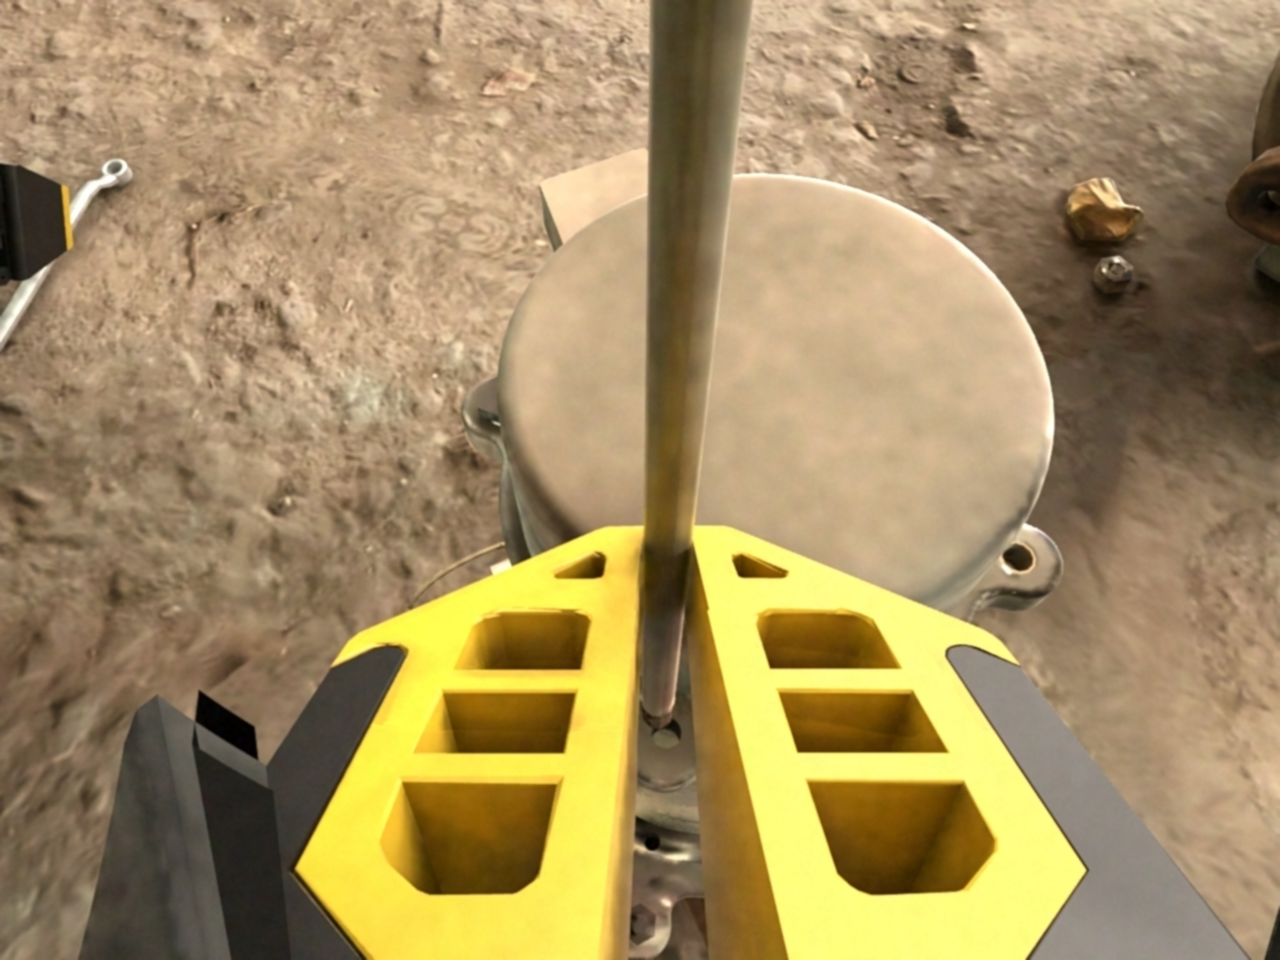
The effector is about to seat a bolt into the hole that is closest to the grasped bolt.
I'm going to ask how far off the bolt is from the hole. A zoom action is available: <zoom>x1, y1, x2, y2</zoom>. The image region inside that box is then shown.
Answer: <zoom>570, 630, 730, 790</zoom>
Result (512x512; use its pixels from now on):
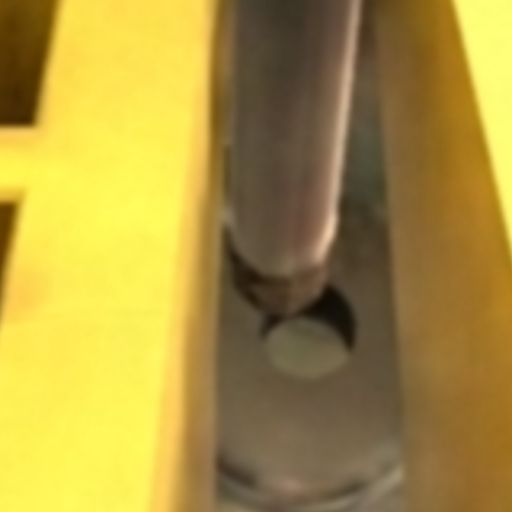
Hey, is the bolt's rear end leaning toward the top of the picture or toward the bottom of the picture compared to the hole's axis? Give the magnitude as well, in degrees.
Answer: up, 3 degrees
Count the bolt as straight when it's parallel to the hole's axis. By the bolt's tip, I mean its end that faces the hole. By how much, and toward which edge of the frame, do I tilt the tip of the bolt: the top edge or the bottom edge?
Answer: 3° toward the top edge
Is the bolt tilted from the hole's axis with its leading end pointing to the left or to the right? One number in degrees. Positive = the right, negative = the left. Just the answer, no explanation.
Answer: 0
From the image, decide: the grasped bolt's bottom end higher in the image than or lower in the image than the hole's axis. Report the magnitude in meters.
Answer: lower, 0.0021 m
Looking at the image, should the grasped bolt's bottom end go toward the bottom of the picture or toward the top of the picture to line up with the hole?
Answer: up
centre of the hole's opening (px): x=308, y=328
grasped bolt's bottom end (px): x=278, y=269
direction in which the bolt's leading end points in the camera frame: [0.00, 0.52, 0.85]
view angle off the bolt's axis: 17 degrees
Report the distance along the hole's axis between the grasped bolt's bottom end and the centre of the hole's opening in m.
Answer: Unclear when looking along the axis: probably 0.0160 to 0.0350 m. A side view would settle it.
